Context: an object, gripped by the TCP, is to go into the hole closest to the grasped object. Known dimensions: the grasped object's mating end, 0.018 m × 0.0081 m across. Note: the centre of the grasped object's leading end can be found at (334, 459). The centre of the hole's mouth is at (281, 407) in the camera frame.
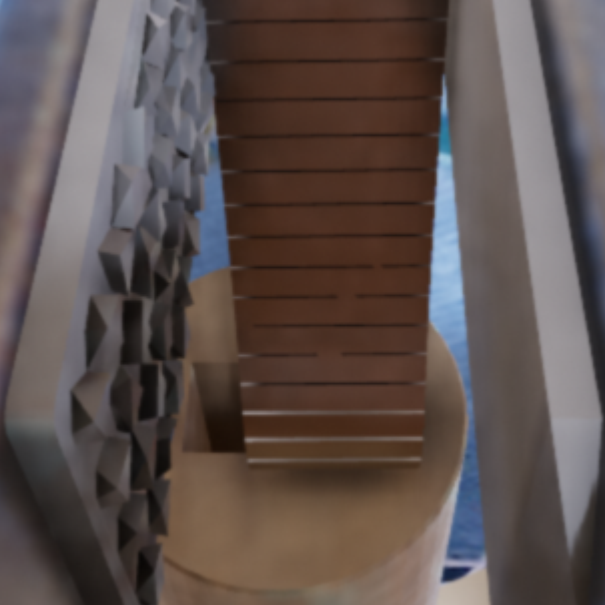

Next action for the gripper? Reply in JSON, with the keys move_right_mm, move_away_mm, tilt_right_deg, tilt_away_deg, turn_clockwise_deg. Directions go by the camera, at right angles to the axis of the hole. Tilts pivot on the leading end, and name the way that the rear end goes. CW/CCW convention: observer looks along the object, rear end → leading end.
{"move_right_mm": -5.5, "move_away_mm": 6.7, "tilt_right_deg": -1, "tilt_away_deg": -13, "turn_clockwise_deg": 1}

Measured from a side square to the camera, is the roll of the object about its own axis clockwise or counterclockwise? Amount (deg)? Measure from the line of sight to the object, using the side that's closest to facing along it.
clockwise, 1°
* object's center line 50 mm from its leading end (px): (327, 59)
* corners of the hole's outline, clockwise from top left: (191, 362), (375, 364), (376, 454), (181, 452)
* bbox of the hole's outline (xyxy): [181, 362, 376, 454]
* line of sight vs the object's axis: 39°
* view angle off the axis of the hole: 28°
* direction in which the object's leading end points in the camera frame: [0.02, 0.78, 0.63]

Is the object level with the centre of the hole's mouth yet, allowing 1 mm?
yes
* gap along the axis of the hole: 0 mm
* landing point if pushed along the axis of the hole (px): (334, 459)
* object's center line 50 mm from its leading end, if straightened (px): (327, 159)
